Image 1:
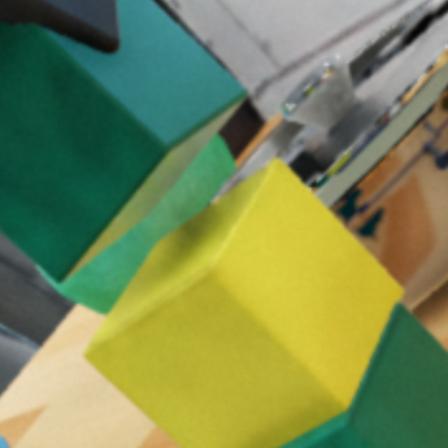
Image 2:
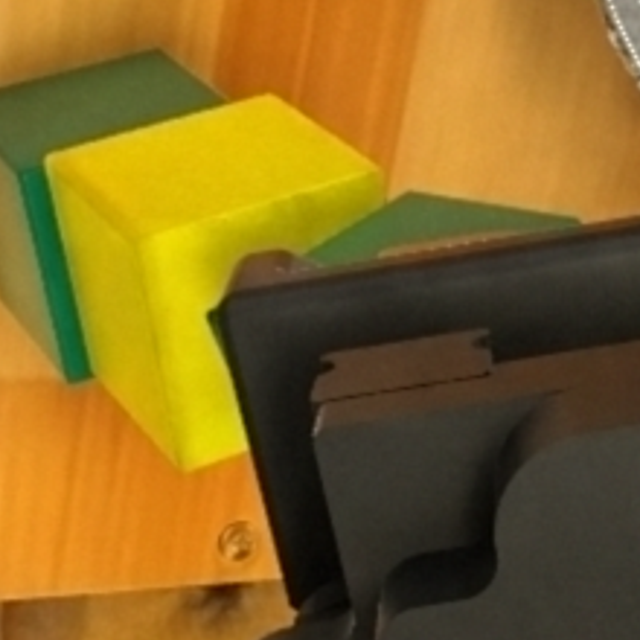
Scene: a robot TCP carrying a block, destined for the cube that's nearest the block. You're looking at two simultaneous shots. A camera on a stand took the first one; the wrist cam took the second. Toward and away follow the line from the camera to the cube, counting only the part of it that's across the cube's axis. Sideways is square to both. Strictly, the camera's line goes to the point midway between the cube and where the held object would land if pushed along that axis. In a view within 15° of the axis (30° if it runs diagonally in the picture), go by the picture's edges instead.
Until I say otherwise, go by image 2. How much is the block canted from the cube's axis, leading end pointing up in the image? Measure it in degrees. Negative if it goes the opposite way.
-15

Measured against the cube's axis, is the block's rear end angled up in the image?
Yes

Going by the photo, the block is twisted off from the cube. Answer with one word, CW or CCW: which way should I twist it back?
CW

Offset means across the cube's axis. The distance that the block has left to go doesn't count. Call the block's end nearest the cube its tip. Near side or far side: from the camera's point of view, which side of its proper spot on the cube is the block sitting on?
Far side

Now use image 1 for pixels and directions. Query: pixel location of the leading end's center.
[157, 187]

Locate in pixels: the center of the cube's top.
[179, 253]

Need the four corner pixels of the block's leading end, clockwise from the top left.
[168, 152], [251, 92], [147, 217], [57, 287]

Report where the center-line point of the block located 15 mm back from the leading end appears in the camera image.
[79, 115]

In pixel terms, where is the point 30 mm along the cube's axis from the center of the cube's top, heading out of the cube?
[25, 104]

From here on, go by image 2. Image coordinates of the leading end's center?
[353, 363]

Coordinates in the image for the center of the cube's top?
[282, 323]

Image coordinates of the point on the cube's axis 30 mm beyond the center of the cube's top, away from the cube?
[408, 438]

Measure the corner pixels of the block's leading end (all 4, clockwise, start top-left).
[199, 312], [409, 186], [487, 408], [297, 539]

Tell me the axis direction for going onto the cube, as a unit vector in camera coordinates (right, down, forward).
[-0.53, -0.45, 0.72]

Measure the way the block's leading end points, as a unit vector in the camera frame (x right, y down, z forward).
[-0.65, -0.21, 0.73]

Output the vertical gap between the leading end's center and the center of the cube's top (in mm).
9

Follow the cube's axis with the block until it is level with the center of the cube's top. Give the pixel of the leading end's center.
[318, 332]

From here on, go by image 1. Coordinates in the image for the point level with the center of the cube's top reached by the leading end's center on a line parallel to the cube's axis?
[200, 229]
